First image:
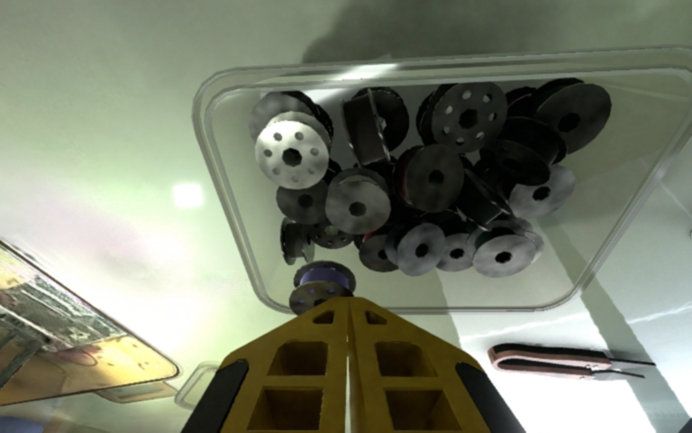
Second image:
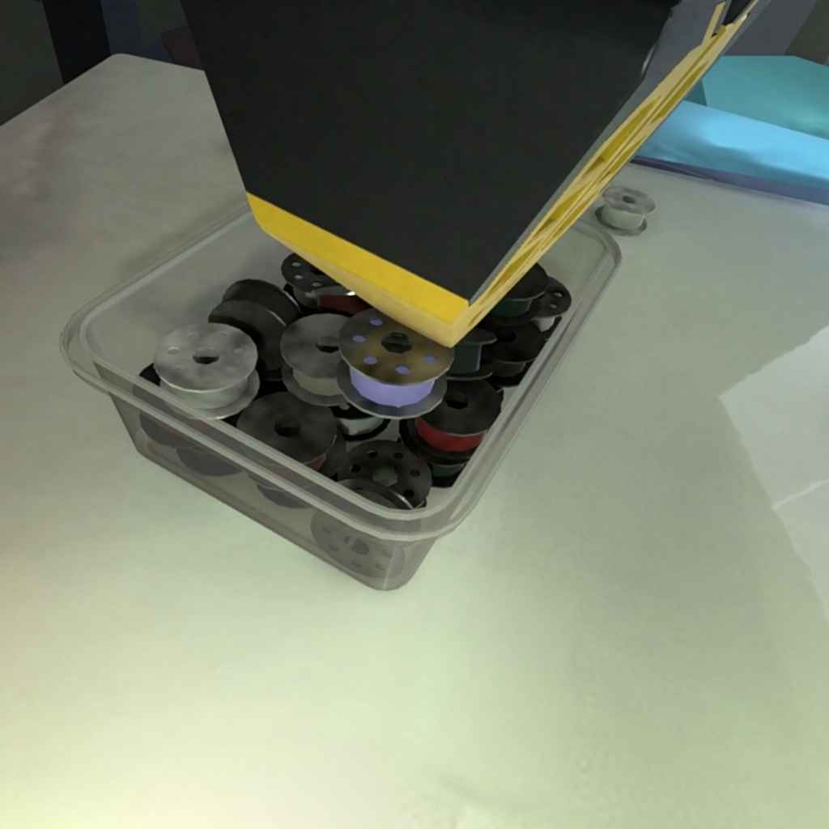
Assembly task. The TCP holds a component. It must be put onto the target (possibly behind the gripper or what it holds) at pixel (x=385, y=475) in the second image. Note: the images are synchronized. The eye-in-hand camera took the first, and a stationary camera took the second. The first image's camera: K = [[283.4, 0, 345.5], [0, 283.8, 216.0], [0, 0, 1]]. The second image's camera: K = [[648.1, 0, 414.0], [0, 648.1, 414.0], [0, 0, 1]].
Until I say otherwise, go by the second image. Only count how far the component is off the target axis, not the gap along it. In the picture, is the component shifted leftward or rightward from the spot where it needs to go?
It's shifted leftward.

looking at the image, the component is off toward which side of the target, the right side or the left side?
the left side

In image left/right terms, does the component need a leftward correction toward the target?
No

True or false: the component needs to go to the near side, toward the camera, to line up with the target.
True
